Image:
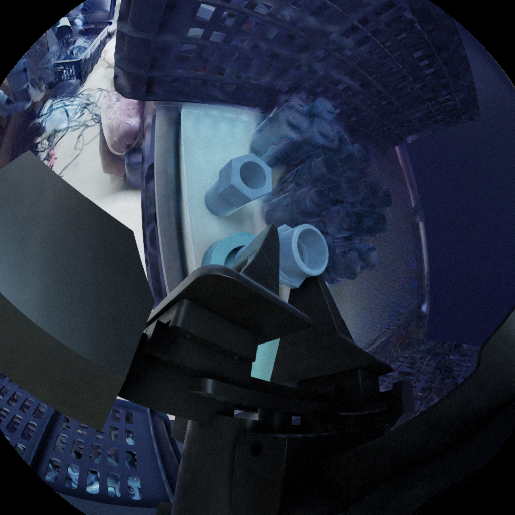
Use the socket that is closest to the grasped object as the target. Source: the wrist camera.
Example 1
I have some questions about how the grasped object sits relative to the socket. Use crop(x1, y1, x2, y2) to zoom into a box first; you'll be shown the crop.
crop(200, 190, 350, 340)
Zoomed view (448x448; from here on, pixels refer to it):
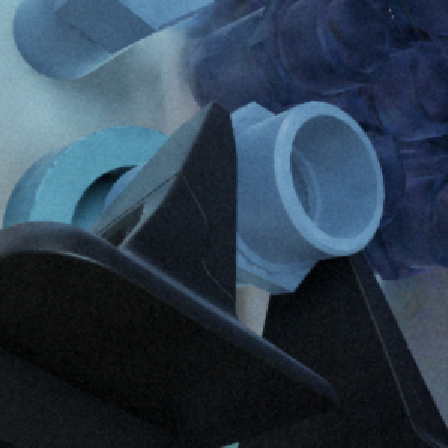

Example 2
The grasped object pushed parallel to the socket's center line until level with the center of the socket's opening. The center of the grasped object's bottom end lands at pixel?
(149, 230)

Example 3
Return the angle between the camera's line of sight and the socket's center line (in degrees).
26°

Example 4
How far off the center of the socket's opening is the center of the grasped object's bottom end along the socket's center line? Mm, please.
5.5 mm

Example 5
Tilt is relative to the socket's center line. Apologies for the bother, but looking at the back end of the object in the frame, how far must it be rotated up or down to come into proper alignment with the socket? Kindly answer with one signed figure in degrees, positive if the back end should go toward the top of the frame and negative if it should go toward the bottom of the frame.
-8°

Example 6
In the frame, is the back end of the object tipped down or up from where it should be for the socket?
up

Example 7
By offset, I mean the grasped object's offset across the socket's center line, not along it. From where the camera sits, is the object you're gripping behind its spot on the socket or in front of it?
Behind

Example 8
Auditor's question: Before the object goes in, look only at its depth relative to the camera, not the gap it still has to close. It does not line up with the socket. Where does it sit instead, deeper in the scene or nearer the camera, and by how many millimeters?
Deeper in the scene, 3.3 mm

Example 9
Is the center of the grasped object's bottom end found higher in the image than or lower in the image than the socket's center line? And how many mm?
Higher, 1.4 mm

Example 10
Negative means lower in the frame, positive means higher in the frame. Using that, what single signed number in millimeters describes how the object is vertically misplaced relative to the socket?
+1.4 mm

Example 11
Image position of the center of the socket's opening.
(137, 236)

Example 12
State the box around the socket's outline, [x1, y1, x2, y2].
[70, 165, 197, 308]

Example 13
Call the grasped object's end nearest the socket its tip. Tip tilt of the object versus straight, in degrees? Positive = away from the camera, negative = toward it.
-3°

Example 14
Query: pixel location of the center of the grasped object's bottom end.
(160, 230)
